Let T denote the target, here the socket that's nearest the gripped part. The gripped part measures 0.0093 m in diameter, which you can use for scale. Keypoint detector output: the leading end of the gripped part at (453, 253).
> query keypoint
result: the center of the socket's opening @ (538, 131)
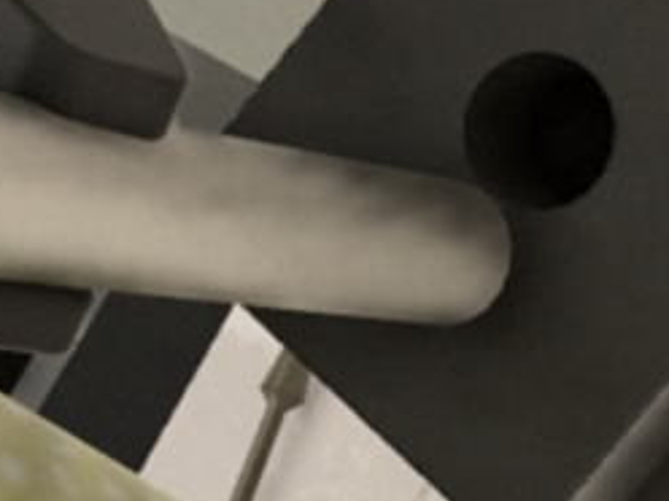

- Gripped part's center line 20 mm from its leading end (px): (291, 229)
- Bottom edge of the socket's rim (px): (533, 211)
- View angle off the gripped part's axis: 29°
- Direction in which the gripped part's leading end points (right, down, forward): [0.44, 0.11, 0.89]
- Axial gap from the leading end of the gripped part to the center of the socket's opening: 5.4 mm
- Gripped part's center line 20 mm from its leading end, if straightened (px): (337, 254)
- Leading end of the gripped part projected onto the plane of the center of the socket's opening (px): (480, 253)
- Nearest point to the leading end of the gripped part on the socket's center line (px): (512, 128)

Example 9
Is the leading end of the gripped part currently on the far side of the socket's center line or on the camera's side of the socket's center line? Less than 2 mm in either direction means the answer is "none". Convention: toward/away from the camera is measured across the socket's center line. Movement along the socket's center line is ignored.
Far side

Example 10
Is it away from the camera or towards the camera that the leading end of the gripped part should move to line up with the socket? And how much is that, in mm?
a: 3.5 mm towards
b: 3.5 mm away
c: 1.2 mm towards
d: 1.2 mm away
a

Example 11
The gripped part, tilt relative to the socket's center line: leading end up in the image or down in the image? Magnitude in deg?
4° down

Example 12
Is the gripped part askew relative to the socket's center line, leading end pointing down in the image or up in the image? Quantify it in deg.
4° down

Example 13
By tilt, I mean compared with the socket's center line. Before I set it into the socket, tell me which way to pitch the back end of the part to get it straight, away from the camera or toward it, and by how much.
Toward the camera by 9°

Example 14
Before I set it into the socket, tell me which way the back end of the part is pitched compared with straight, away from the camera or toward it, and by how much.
Away from the camera by 9°
